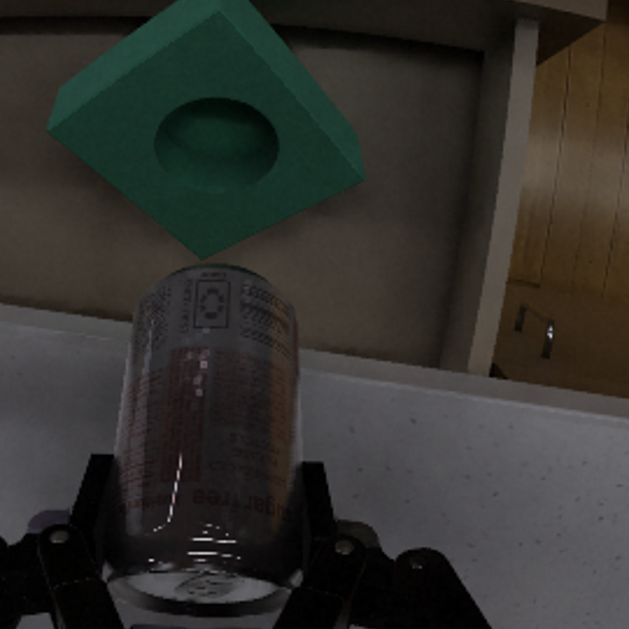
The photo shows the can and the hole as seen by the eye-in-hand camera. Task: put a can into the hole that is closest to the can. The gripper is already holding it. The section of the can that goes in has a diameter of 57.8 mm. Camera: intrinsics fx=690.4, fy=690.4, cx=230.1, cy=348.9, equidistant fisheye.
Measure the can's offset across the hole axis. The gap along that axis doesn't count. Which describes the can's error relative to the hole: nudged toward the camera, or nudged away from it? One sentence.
It's nudged toward the camera.
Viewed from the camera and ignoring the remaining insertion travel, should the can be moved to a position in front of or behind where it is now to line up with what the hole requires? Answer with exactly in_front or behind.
behind
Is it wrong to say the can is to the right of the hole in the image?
No
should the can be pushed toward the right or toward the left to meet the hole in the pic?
toward the left
